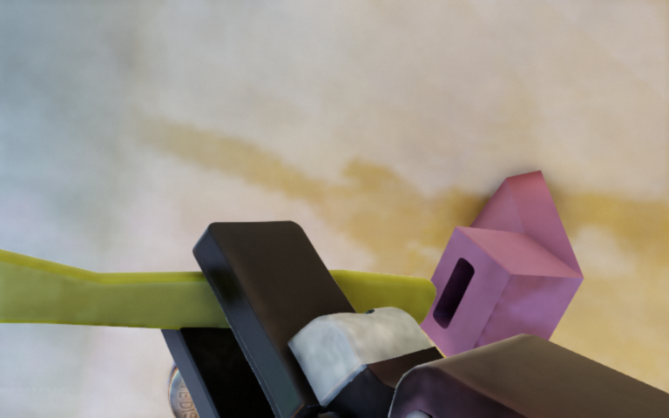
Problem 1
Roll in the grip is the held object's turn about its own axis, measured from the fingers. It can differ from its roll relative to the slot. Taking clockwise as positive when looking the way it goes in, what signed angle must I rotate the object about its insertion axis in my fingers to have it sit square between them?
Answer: 19.0°
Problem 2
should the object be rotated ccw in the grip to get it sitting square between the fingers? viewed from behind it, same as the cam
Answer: no
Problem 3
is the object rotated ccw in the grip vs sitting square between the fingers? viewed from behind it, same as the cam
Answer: yes
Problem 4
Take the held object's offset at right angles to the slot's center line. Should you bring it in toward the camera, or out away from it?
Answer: Out away from it
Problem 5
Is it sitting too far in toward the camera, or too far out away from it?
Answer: Too far in toward the camera
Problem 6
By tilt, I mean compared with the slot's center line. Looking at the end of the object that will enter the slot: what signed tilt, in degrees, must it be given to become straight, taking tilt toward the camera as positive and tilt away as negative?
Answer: 4.6°
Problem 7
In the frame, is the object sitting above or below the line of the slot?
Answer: Below
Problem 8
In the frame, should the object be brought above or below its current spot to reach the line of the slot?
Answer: Above
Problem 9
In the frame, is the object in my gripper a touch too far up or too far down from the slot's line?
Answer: down
